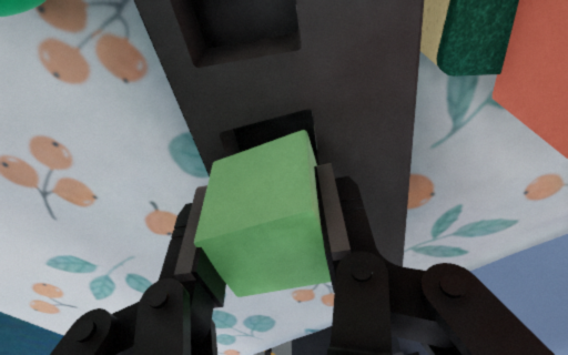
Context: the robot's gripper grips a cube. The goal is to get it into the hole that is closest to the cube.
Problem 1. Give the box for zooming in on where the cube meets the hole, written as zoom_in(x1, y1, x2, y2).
zoom_in(170, 90, 390, 310)
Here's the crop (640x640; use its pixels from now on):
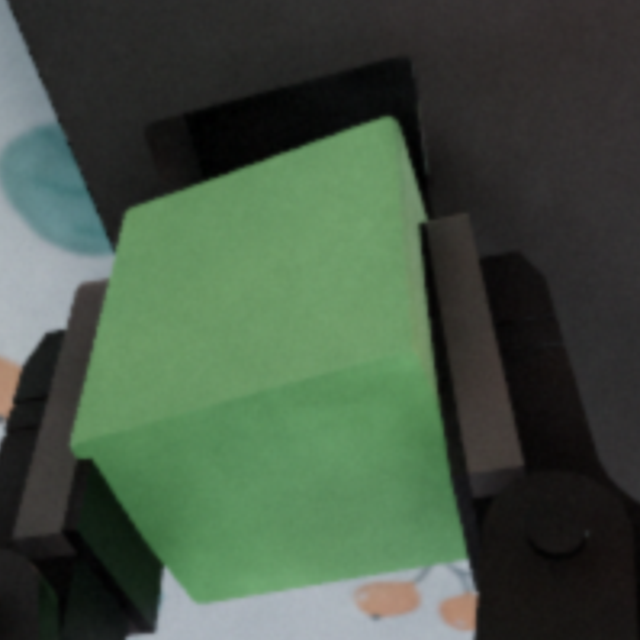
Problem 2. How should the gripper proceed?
Swing the cube's rear end 2° toward the viewer, pivoting on its leading end. Roll it 6° clockwise, as seen from its rear end. Move the cube 2 mm toward the viewer. Then slide it straight in.
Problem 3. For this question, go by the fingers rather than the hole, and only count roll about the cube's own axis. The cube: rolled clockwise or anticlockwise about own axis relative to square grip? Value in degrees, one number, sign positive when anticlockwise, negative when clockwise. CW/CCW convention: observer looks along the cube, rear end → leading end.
5
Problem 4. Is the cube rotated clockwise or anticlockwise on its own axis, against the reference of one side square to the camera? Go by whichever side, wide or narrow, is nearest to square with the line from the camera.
anticlockwise
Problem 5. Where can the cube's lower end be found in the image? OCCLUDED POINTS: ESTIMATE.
(296, 258)
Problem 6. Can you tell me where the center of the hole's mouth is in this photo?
(300, 196)
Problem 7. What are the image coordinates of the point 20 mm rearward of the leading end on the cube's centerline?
(295, 367)
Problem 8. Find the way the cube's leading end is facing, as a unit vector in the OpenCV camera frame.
[-0.02, -0.66, 0.75]
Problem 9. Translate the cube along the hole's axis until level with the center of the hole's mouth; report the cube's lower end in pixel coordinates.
(298, 206)
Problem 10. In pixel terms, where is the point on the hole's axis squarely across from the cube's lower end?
(298, 248)
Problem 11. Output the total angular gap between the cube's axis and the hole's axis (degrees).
3
